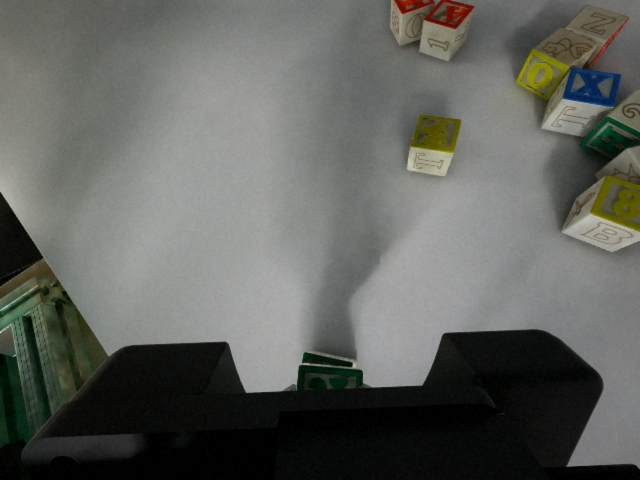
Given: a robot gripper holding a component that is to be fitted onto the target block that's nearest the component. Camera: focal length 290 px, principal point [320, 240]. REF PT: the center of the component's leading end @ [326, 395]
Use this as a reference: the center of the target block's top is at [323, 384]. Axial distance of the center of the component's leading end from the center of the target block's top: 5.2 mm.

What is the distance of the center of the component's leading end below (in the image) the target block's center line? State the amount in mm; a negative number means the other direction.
4.5
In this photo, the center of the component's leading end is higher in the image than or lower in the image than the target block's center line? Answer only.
lower
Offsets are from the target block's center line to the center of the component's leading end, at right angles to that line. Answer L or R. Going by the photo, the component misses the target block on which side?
R
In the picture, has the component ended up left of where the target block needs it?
No
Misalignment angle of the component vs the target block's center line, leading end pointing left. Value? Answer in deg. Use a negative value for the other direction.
11
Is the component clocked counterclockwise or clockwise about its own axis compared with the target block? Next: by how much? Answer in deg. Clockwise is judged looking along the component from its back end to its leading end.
counterclockwise, 6°
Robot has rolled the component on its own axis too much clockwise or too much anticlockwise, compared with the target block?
anticlockwise
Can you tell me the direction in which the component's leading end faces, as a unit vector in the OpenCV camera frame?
[0.00, 0.37, 0.93]
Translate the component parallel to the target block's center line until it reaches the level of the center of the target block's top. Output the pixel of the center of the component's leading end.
[328, 393]
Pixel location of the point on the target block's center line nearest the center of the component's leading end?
[321, 385]
